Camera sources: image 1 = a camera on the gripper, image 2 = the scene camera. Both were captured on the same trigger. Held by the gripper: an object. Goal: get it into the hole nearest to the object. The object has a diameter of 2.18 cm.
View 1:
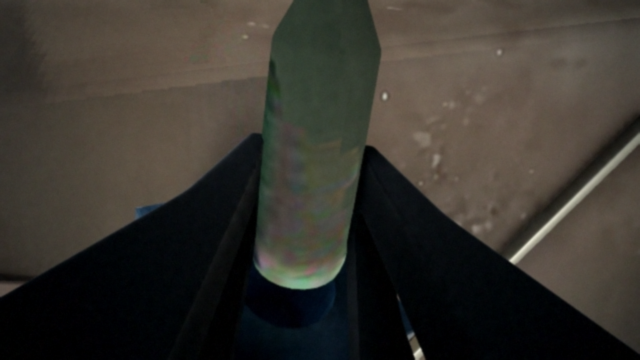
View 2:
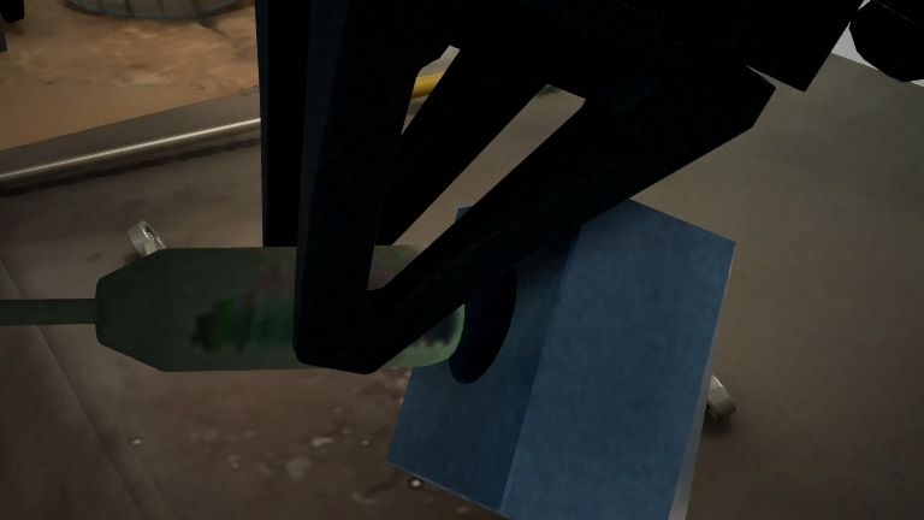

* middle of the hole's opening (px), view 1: (287, 279)
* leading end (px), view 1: (296, 260)
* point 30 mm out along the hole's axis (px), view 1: (327, 196)
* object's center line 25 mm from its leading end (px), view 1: (310, 164)
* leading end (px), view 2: (442, 304)
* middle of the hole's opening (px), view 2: (480, 317)
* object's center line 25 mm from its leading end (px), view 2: (309, 307)
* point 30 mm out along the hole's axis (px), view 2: (331, 268)
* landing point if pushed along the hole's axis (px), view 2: (480, 317)
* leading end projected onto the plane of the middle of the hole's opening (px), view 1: (287, 280)

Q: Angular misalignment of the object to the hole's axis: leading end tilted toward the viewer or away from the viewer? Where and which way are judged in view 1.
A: toward

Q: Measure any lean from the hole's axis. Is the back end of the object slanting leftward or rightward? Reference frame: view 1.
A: It slants leftward.

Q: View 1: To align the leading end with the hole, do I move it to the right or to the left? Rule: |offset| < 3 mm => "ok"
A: ok

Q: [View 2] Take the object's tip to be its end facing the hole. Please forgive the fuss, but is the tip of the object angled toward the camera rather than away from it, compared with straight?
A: No

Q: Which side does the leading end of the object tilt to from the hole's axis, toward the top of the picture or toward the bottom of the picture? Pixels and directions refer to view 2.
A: up

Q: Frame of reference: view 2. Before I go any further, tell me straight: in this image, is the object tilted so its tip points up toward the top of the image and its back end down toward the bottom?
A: Yes
